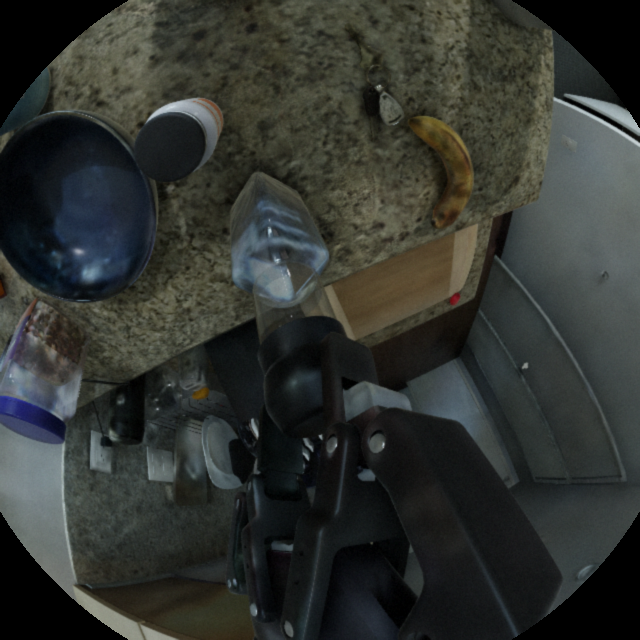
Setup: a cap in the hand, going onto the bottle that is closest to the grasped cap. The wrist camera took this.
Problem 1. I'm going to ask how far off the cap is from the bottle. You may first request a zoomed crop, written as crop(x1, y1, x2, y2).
crop(240, 280, 390, 430)
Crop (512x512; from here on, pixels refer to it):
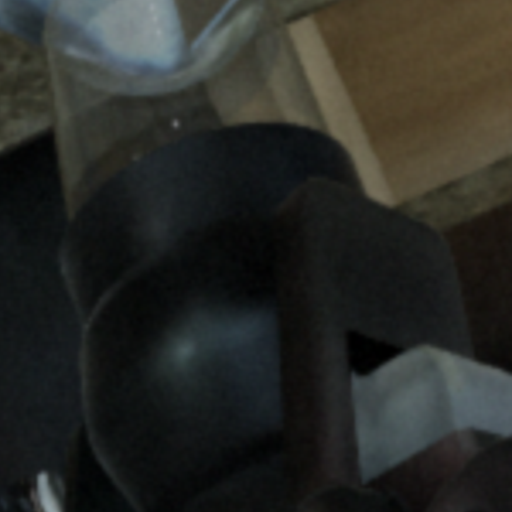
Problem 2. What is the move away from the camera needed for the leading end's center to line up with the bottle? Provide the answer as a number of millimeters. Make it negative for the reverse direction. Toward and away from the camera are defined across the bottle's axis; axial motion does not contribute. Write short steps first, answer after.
Leading end at (212, 228), bottle at (207, 203)
Gap along the axis ≈ 6.2 mm
Pushed straight on, it lands at (203, 196)
Its miss has a component of 8.2 px towards the camera
Scale that way ≈ 3.49 px/mm
Offset = 8.2 / 3.49 = 2.3 mm
So: 2.3
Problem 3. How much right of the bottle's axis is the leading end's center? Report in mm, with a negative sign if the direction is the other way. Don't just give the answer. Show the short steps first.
Leading end at (212, 228), bottle at (207, 203)
Gap along the axis ≈ 6.2 mm
Pushed straight on, it lands at (203, 196)
Its miss has a component of 2.0 px left
Scale that way ≈ 6.34 px/mm
Offset = 2.0 / 6.34 = 0.3 mm
So: -0.3
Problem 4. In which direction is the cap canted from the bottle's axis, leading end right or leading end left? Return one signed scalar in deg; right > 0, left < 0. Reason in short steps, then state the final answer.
Leading end at (212, 228)
30 mm back along its center line: (281, 401)
If it were straight, that would be at (265, 407)
The difference has a component of 17.1 px right
At about 7.35 px/mm, that's 17.1 / 7.35 = 2.3 mm
Its tail end leans asin(2.3 / 30) = 4° that way, so its leading end points left
So: -4
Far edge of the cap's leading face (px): (232, 297)
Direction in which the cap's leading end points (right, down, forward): [-0.34, -0.73, 0.59]
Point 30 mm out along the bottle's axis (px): (257, 373)
